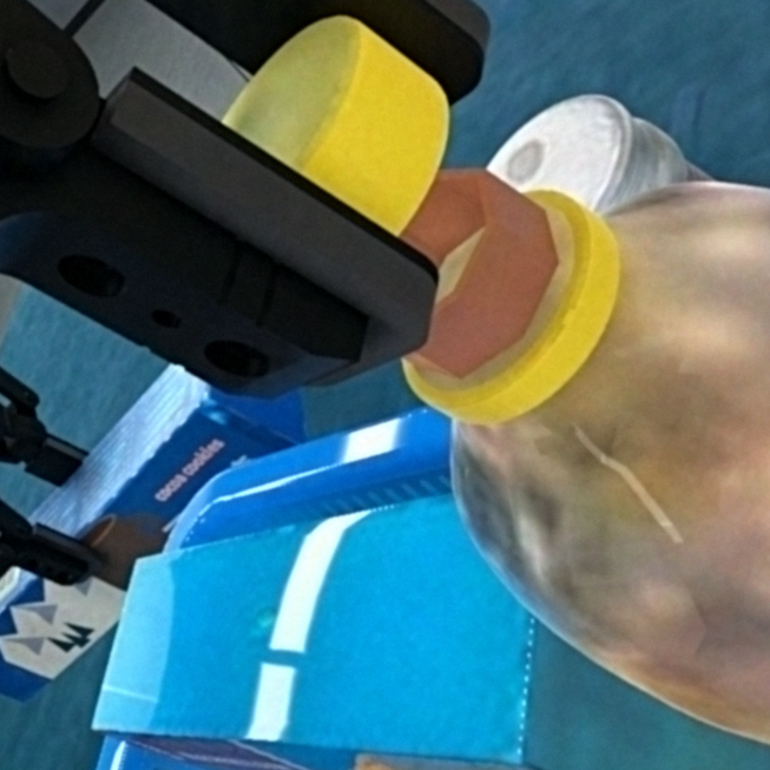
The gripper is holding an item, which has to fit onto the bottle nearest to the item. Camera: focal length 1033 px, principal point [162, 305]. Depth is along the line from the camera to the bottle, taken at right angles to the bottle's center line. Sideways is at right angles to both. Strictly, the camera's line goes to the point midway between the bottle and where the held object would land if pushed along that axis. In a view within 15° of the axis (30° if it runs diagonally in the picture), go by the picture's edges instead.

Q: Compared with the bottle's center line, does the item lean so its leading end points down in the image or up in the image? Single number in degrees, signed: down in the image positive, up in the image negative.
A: 2
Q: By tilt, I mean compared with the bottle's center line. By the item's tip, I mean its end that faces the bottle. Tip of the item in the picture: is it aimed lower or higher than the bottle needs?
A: lower
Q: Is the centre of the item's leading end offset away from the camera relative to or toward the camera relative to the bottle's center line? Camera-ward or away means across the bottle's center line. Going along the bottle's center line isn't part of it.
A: Toward
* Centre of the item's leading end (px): [356, 194]
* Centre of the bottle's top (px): [419, 252]
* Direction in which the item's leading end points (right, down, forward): [0.81, 0.48, 0.34]
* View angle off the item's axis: 64°
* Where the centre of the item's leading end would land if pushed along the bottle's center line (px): [435, 245]
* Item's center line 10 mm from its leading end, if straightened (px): [286, 149]
